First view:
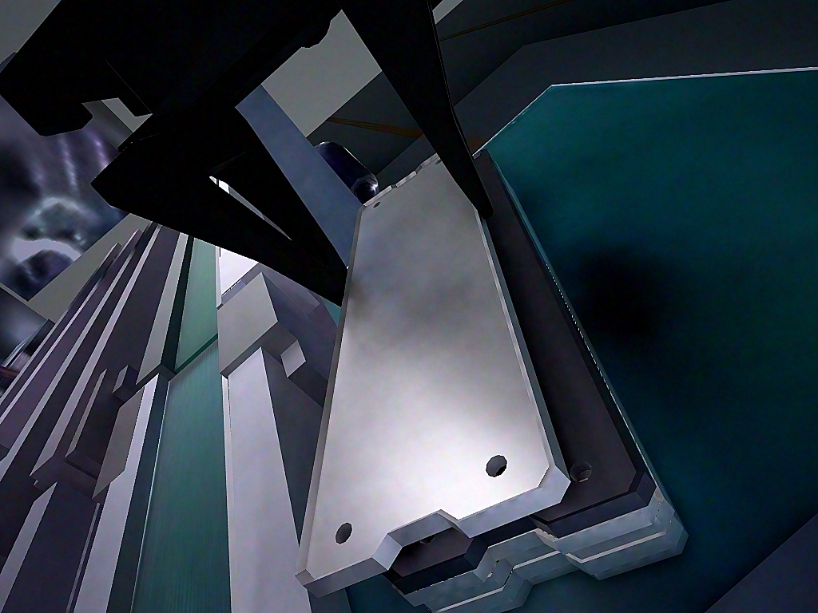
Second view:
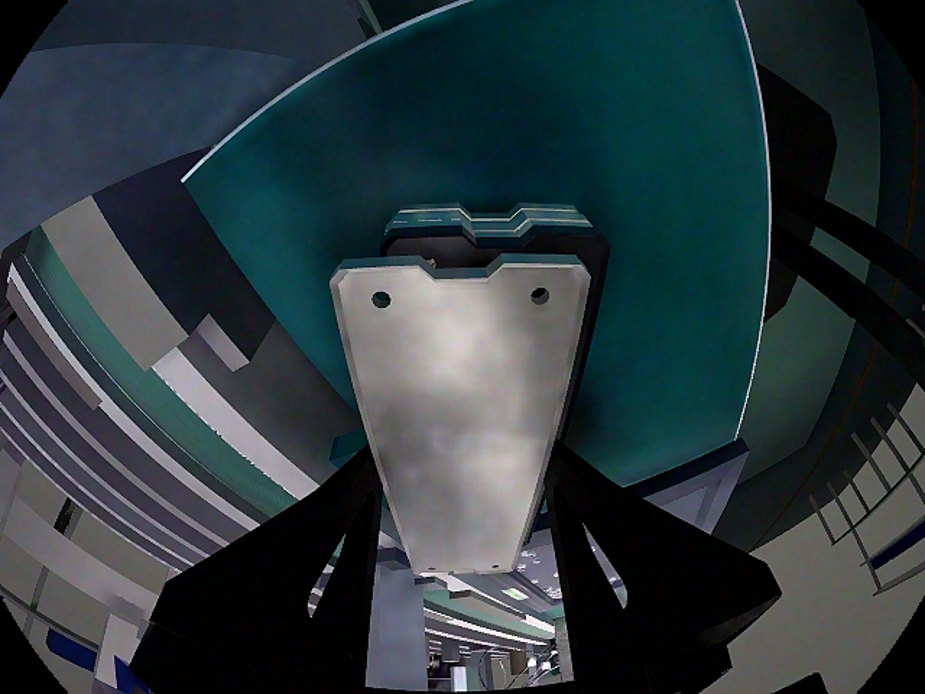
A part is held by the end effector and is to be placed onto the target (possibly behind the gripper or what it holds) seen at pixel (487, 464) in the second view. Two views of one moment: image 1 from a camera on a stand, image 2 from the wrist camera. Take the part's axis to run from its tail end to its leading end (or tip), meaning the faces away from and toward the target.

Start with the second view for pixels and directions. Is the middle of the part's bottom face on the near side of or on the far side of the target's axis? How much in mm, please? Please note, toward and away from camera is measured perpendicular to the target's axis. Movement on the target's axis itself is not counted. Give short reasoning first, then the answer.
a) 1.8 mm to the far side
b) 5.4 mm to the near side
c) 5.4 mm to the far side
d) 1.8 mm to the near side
The second view: leading end at (462, 489), target at (487, 464)
The first view: leading end at (415, 283), target at (456, 283)
Let g be the gap along the axis, d the offset away from the second view's camera, and s the offset to the right in the second view
s ≈ -9.4 mm
In the second view it looks 7.9 mm out along the axis: 0.83 g + 0.56 d + 0.02 s = 7.9
In the first view it looks 7.3 mm out along the axis: 0.86 g - 0.5 d - 0.09 s = 7.3
Solving: g = 8.5 mm, d = 1.8 mm
Answer: a
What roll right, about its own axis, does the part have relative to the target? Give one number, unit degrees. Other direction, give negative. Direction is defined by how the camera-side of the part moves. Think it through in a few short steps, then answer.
Across its leading end, its midline runs from (387, 490) to (537, 485)
Matched to the target, that would run from (387, 490) to (537, 485)
So it's rolled about 0°
Answer: 0
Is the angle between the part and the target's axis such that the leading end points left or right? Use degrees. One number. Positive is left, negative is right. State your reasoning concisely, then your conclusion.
Leading end at (462, 489)
10 mm back along its center line: (463, 515)
If it were straight, that would be at (464, 515)
The difference has a component of 0.3 px left
At about 3.05 px/mm, that's 0.3 / 3.05 = 0.1 mm
Its tail end leans asin(0.1 / 10) = 1° that way, so its leading end points right
Answer: -1
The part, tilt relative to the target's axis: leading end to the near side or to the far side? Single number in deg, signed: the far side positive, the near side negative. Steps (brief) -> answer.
Leading end at (462, 489)
10 mm back along its center line: (463, 515)
If it were straight, that would be at (464, 515)
The difference has a component of 0.2 px to the near side
At about 1.32 px/mm, that's 0.2 / 1.32 = 0.2 mm
Its tail end leans asin(0.2 / 10) = 1° that way, so its leading end points to the far side
Answer: 1
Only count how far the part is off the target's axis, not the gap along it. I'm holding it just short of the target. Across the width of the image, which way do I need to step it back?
To the right.
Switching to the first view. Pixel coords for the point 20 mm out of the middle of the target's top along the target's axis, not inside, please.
(419, 235)
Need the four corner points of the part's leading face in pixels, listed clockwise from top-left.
(364, 215), (461, 147), (575, 496), (307, 602)
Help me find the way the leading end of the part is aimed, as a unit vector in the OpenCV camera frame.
[0.58, 0.67, 0.47]
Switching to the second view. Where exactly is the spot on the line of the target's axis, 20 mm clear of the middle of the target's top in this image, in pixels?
(493, 514)
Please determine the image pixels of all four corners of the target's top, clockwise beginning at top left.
(376, 234), (613, 232), (528, 544), (431, 550)
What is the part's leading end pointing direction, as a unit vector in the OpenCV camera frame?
[-0.04, -0.59, 0.81]
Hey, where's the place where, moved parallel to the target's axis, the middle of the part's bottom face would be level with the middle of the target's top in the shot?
(461, 469)
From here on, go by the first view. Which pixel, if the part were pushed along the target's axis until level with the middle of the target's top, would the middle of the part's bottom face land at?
(431, 302)
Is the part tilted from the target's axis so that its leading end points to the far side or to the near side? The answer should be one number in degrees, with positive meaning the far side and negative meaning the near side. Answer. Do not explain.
-1
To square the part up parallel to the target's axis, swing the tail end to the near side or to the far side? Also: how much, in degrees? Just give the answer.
1 degree to the near side
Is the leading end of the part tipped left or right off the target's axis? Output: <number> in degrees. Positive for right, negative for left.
0
